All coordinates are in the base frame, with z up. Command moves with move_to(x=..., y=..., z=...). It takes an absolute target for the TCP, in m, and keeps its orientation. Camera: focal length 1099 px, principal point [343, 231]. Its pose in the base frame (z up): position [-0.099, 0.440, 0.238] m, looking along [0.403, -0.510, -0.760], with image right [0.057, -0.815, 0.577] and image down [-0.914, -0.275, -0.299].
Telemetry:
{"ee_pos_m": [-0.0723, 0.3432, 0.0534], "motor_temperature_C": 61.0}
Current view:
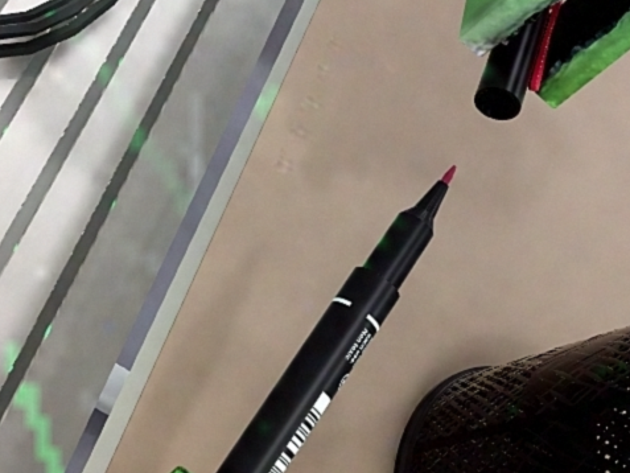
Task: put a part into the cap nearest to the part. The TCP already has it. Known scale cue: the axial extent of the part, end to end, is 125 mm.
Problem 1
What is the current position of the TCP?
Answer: [-0.0723, 0.3432, 0.0534]
